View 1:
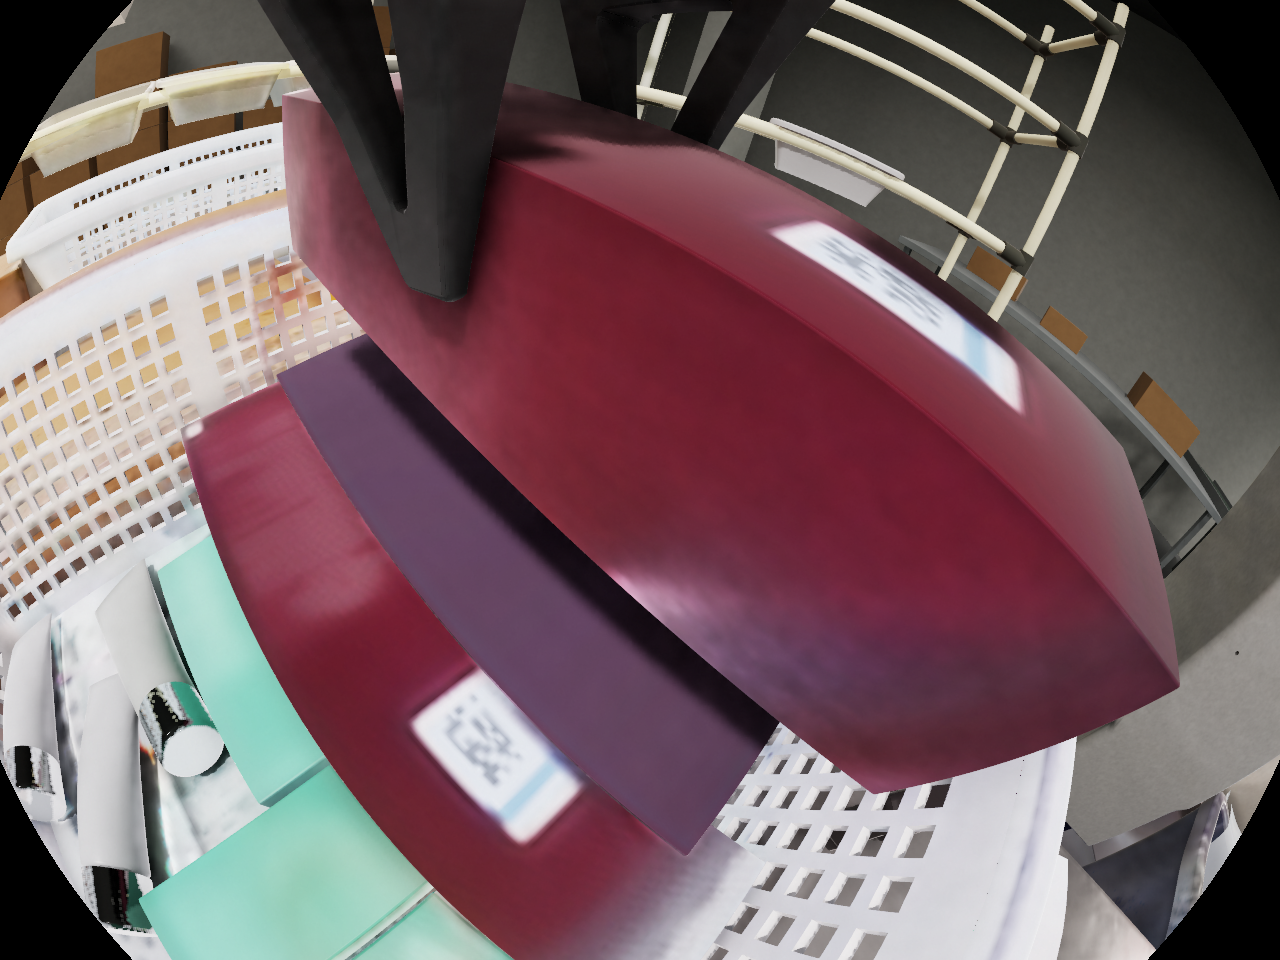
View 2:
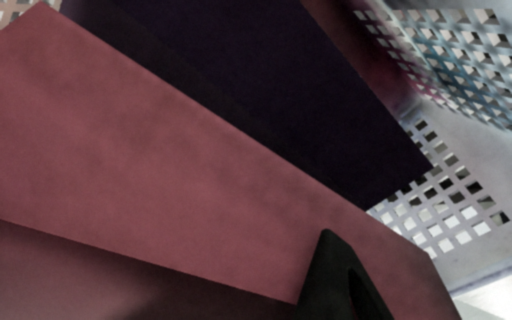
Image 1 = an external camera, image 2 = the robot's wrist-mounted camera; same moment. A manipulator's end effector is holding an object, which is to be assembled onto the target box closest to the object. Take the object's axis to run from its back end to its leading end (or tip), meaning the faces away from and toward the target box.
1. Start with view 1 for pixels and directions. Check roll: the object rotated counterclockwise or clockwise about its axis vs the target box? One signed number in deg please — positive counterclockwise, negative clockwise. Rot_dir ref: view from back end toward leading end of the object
2
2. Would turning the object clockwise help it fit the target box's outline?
Yes.
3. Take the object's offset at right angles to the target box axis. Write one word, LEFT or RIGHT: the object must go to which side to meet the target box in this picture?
LEFT
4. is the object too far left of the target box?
no
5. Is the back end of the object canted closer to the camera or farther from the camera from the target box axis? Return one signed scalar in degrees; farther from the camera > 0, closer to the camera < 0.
-6
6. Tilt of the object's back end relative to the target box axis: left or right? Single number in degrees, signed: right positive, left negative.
0
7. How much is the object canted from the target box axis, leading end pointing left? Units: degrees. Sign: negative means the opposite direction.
0
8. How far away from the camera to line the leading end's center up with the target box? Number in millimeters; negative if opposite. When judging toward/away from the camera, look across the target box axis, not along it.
0
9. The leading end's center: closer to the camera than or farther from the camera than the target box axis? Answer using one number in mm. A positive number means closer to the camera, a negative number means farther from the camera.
0
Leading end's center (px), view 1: (543, 366)
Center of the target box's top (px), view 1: (460, 499)
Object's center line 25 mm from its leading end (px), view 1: (559, 272)
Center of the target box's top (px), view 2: (236, 155)
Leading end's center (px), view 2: (278, 211)
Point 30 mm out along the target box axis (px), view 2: (236, 190)
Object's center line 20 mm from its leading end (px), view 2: (283, 250)
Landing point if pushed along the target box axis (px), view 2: (268, 150)
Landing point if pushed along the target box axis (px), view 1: (525, 501)
